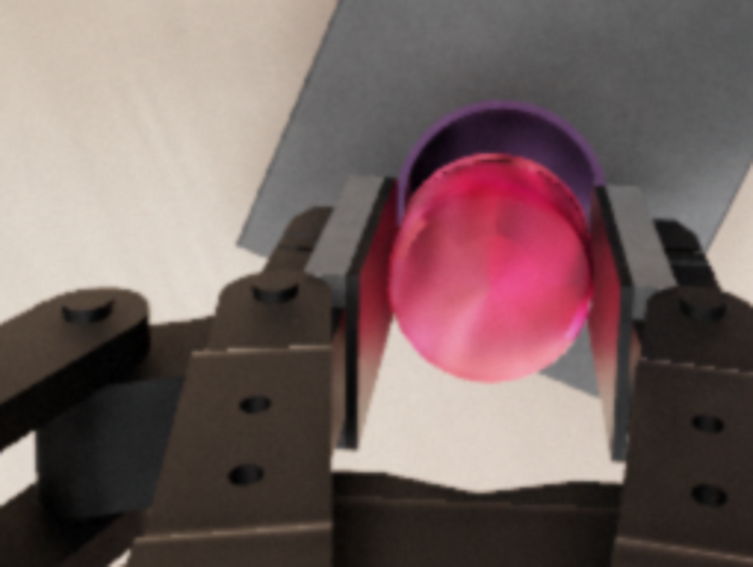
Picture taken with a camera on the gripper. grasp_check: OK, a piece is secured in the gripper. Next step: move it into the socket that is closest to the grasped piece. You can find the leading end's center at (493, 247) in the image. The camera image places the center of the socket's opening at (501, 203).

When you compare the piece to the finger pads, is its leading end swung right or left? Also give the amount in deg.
Right, 1 degree
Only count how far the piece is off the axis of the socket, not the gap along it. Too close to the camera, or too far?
Too far.
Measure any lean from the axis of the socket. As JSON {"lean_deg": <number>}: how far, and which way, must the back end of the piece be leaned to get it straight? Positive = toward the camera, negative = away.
{"lean_deg": -3}
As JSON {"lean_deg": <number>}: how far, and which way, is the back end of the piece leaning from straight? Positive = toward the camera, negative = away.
{"lean_deg": 3}
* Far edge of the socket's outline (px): (498, 295)
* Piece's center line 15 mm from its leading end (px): (490, 284)
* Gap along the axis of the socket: 13.7 mm
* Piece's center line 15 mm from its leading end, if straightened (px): (491, 290)
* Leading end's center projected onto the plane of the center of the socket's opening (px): (494, 214)
